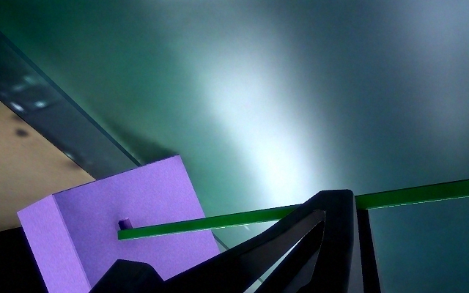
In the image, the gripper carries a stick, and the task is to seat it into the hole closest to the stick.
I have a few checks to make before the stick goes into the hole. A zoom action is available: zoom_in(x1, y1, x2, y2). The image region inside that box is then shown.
zoom_in(70, 190, 170, 290)
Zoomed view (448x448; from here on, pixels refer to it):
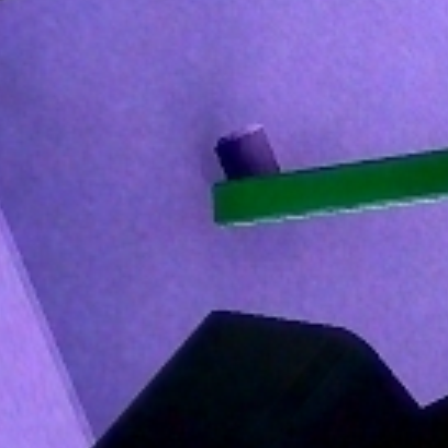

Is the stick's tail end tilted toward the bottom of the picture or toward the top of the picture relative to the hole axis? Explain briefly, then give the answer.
Leading end at [225, 203]
30 mm back along its center line: [388, 181]
If it were straight, that would be at [384, 146]
The difference has a component of 34.6 px toward the bottom of the picture
At about 8.25 px/mm, that's 34.6 / 8.25 = 4.2 mm
Its tail end leans asin(4.2 / 30) = 8° that way, so its leading end points toward the top of the picture
=> Down

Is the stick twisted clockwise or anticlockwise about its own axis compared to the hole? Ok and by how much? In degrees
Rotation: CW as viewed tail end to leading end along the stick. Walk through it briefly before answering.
Across its leading end, its midline runs from [225, 181] to [226, 226]
Matched to the hole, that would run from [219, 183] to [232, 224]
So it's rolled about 19° clockwise
=> Clockwise, 19 deg

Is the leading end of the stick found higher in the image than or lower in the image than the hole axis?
Lower

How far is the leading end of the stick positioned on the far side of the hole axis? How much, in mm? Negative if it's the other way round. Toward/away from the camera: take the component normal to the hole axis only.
-8.5

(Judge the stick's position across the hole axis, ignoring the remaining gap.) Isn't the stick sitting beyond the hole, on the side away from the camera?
No

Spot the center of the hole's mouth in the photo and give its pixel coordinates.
[250, 166]

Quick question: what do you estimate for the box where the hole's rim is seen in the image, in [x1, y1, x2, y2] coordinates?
[211, 120, 288, 214]

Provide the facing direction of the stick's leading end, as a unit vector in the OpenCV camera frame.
[-0.81, 0.21, 0.54]

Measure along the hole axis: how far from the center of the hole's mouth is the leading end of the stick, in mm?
3.0 mm

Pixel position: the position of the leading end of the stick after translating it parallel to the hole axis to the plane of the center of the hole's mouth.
[211, 209]

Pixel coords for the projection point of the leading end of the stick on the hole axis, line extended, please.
[265, 161]

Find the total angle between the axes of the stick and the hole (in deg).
8 deg
